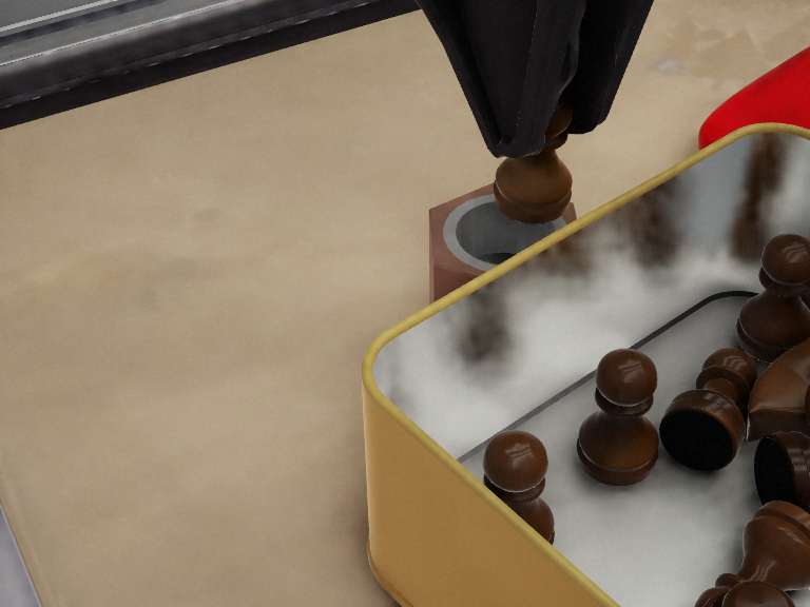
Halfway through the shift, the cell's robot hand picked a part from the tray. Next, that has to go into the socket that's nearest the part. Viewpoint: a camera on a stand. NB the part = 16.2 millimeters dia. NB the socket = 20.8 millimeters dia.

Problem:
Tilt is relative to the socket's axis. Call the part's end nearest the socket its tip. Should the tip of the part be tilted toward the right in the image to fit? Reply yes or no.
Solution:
yes

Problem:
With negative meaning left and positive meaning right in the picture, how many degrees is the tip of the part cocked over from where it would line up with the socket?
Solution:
-3.0°

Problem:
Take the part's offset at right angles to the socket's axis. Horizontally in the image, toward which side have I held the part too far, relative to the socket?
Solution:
The right.

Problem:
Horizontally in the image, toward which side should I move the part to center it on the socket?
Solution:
The left.

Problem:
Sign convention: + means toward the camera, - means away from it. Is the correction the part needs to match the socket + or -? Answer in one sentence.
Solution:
The correction is +.

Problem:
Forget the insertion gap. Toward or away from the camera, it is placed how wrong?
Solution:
Too far away from the camera

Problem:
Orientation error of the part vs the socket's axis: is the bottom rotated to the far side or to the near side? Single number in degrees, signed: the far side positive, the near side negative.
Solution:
2.2
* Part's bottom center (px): [530, 201]
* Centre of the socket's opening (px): [505, 232]
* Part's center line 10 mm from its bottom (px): [535, 164]
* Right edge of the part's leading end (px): [568, 205]
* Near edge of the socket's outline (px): [503, 265]
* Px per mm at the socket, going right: 4.8
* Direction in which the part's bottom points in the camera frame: [-0.03, 0.71, 0.71]
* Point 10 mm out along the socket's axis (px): [507, 194]

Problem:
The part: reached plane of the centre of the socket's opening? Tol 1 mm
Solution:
No
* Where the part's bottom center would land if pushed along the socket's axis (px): [530, 216]
